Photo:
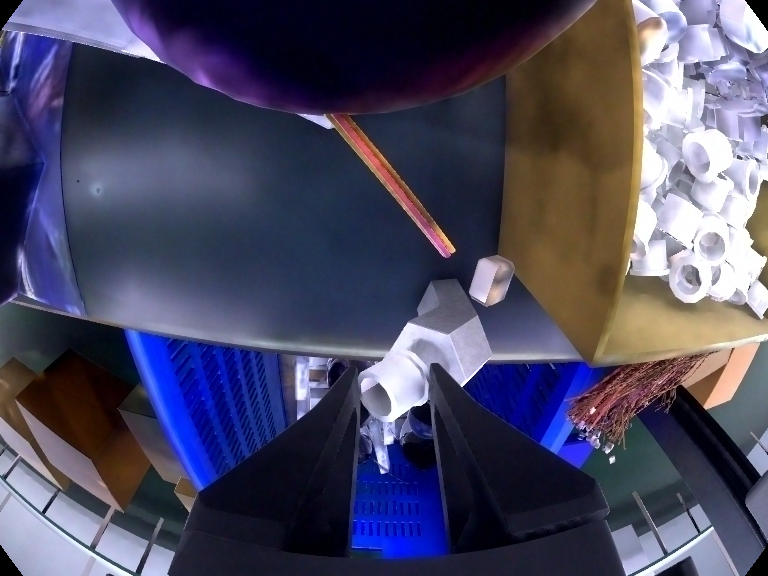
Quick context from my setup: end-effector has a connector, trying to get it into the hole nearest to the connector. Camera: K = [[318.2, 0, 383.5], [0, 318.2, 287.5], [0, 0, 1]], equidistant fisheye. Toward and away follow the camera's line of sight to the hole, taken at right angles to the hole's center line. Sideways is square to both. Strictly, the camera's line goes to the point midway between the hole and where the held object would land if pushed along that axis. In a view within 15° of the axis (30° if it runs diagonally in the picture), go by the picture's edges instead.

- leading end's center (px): (408, 376)
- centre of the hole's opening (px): (424, 364)
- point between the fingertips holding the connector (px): (394, 377)
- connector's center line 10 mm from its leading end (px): (390, 388)
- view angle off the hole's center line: 43°
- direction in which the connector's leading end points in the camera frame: [0.70, -0.25, 0.67]
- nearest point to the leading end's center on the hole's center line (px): (400, 381)
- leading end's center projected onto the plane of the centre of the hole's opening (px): (432, 359)
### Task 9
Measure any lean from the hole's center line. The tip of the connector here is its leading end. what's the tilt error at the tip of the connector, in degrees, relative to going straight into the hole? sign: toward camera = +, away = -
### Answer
+4°
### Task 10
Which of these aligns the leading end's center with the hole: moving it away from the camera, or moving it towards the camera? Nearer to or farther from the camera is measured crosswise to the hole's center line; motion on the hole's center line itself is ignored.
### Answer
away
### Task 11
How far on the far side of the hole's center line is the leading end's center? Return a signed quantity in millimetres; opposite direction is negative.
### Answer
-5
